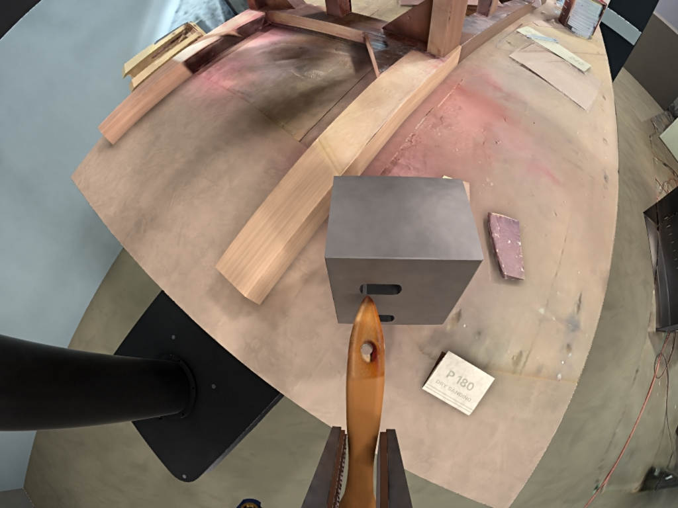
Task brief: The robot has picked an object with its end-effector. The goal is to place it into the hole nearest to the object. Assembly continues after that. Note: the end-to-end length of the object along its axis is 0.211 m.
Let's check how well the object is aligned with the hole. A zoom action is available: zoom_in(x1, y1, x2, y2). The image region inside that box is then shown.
zoom_in(280, 260, 450, 430)
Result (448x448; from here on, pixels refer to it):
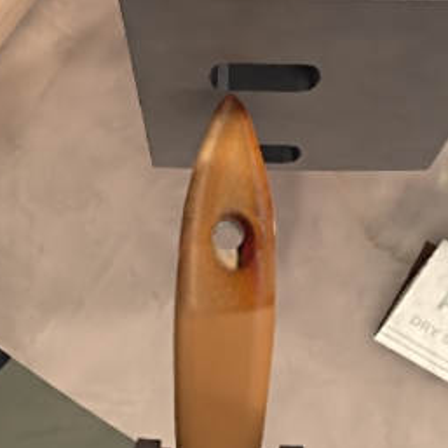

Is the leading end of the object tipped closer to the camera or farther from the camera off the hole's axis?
Closer

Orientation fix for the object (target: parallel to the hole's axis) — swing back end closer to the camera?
Yes

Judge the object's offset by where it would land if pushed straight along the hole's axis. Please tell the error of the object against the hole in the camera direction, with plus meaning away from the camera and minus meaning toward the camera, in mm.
+6.2 mm

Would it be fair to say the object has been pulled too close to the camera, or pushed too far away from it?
pushed

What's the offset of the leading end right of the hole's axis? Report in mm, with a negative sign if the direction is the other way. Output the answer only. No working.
-7.3

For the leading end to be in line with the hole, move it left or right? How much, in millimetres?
7.3 mm right
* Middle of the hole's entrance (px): [264, 78]
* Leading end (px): [231, 95]
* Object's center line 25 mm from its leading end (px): [228, 206]
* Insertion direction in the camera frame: [0.07, -0.83, 0.56]
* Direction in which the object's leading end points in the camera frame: [0.06, -0.87, 0.49]
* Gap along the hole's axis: 1.3 mm
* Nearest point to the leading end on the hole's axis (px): [264, 83]
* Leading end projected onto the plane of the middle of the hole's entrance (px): [231, 90]
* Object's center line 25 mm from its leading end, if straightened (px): [228, 203]
